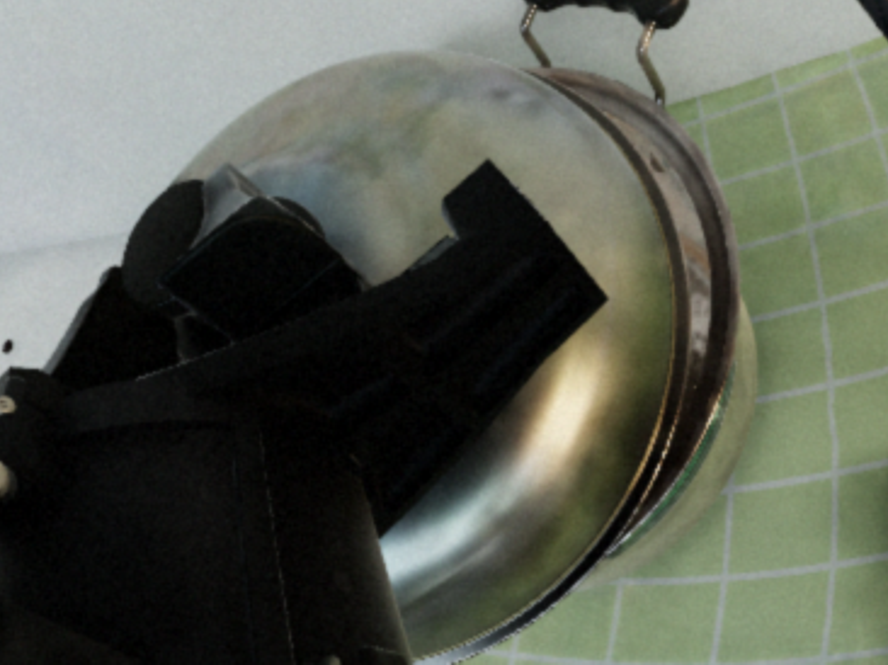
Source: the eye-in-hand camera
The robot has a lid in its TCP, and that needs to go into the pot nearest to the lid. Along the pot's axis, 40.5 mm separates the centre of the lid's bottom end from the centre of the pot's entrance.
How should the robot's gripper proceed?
Tilt the lid's tail end 6.8 deg further from the camera, pivoting on its leading end. Move the lid 23.0 mm toward the top of the picture and 7.9 mm further from the camera. Then slide it straight in.

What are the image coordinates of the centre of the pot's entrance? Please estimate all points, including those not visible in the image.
(431, 314)

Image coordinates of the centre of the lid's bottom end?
(342, 338)

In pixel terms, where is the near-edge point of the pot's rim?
(691, 439)

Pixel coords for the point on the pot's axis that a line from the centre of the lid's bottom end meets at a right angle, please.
(365, 271)

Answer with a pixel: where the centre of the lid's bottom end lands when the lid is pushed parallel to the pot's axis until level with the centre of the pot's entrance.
(412, 375)
